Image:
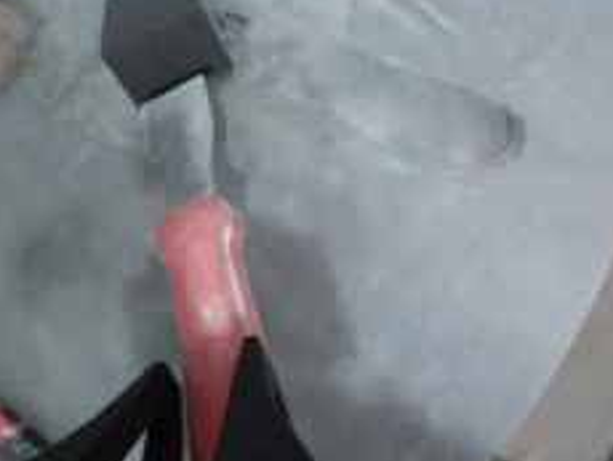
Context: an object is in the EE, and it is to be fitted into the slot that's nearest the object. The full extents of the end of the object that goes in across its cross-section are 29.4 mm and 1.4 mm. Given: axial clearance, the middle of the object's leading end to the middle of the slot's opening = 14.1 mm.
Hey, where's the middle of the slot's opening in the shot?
[179, 82]
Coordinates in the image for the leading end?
[171, 90]
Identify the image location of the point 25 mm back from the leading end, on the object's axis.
[180, 138]
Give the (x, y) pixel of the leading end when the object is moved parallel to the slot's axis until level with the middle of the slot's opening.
[168, 71]
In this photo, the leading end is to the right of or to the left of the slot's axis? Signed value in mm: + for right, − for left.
-4
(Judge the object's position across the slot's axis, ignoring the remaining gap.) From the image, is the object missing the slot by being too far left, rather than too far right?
Yes
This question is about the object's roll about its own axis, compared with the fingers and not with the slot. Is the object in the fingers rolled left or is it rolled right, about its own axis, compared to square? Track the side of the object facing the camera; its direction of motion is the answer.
Left
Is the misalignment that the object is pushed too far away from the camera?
No
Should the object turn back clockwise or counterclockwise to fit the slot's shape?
clockwise
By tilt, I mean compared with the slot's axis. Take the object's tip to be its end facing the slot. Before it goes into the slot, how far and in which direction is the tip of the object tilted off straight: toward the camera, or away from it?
10° toward the camera
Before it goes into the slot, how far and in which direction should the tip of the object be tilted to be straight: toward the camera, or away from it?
10° away from the camera
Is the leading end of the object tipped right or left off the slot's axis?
Left
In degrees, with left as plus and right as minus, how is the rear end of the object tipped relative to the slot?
-2°
